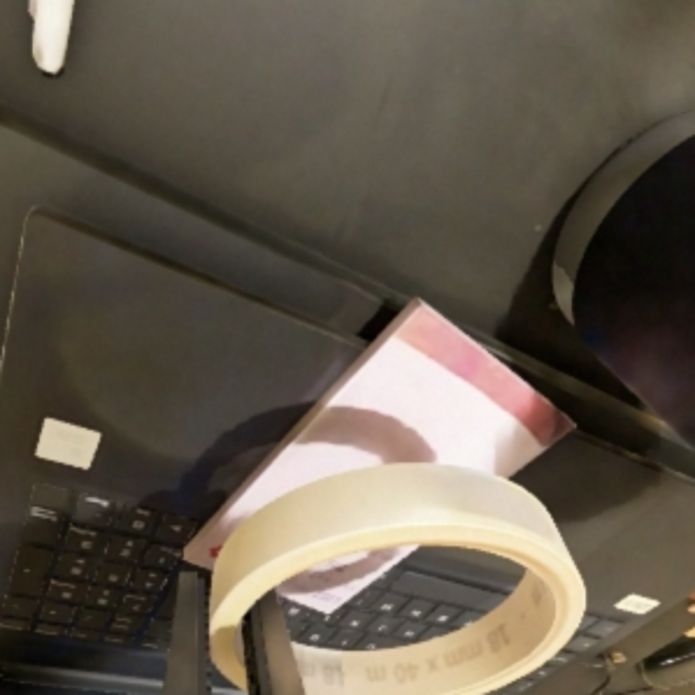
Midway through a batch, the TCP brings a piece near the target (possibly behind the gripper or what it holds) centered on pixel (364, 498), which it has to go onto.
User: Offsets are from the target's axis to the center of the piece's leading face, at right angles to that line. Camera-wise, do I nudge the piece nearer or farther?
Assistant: farther

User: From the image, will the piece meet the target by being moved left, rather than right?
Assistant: No

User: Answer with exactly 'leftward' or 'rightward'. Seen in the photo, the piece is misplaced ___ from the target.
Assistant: leftward

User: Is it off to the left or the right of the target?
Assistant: left

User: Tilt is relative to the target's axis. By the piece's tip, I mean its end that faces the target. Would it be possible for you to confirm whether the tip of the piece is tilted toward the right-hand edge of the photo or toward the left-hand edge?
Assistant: It is tilted toward the right-hand edge.

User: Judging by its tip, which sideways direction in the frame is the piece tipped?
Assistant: Right
